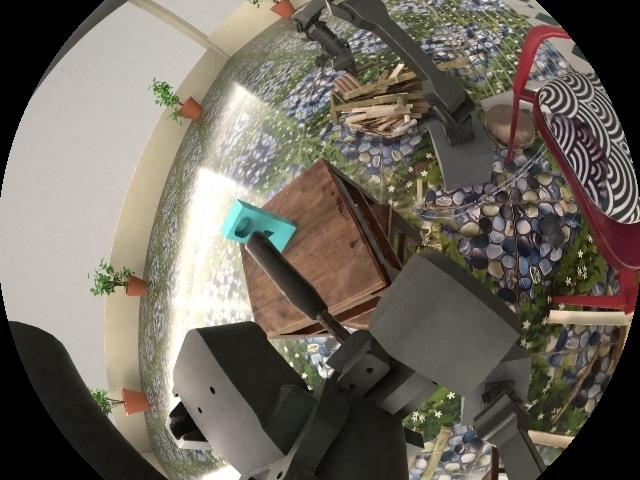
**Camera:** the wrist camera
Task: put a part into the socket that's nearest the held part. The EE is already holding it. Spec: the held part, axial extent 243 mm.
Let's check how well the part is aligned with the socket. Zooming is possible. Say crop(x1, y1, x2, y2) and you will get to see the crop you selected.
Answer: crop(220, 210, 320, 310)
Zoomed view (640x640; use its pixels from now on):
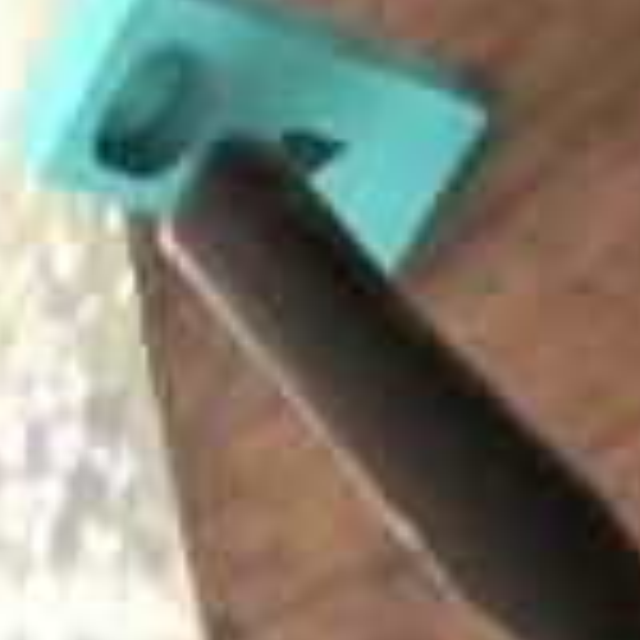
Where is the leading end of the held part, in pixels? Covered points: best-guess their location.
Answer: [219, 192]
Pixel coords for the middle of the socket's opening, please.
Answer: [158, 112]
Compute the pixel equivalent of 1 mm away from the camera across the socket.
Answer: 3.9
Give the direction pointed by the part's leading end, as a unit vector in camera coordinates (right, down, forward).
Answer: [-0.63, -0.53, 0.56]
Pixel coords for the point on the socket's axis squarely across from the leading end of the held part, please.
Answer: [205, 174]
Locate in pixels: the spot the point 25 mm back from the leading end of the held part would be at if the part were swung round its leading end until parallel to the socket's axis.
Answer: [276, 267]
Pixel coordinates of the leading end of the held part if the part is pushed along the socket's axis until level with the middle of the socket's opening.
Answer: [172, 129]
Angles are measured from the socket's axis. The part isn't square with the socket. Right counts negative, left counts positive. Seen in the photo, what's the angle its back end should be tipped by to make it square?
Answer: 2°
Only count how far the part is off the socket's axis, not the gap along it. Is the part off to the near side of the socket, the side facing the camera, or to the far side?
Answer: far
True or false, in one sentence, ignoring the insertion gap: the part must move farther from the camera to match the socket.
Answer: False, it must not move farther from the camera.
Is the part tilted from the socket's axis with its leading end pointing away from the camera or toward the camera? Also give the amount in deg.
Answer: 1° toward
